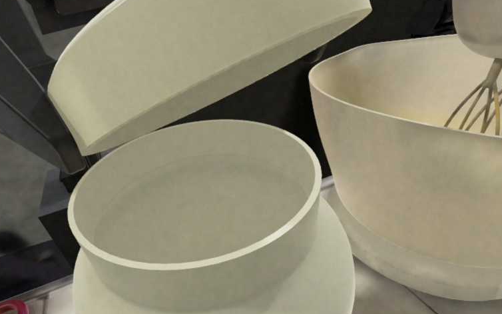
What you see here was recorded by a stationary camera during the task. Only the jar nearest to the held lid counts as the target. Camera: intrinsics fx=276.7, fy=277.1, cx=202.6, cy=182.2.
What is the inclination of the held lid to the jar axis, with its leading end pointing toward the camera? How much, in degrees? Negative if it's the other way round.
23
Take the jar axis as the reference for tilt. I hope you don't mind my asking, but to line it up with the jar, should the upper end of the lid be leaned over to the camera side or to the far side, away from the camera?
Camera side
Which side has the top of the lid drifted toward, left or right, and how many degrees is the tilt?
Left, 15°
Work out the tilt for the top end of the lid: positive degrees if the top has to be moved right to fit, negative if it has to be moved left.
+15°
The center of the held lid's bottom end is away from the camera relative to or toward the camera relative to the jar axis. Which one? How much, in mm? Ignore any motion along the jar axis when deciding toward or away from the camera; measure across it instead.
away, 7.1 mm
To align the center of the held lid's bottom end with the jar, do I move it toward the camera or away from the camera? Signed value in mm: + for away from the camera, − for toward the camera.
-7.1
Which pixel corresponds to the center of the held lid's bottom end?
(214, 94)
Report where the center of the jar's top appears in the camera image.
(190, 168)
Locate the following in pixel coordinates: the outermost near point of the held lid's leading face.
(200, 80)
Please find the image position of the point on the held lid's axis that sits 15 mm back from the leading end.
(191, 42)
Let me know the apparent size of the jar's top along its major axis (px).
258 px
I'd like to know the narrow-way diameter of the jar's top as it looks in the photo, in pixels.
143 px
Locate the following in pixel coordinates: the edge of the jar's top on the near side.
(197, 269)
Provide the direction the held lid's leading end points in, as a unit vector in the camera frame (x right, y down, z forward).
[0.42, 0.88, 0.19]
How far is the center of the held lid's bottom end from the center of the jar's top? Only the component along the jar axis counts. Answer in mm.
18.1 mm
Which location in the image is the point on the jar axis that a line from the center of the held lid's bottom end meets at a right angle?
(178, 110)
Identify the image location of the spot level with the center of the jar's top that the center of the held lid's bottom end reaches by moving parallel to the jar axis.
(222, 151)
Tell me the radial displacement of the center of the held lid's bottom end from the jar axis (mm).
12.6 mm
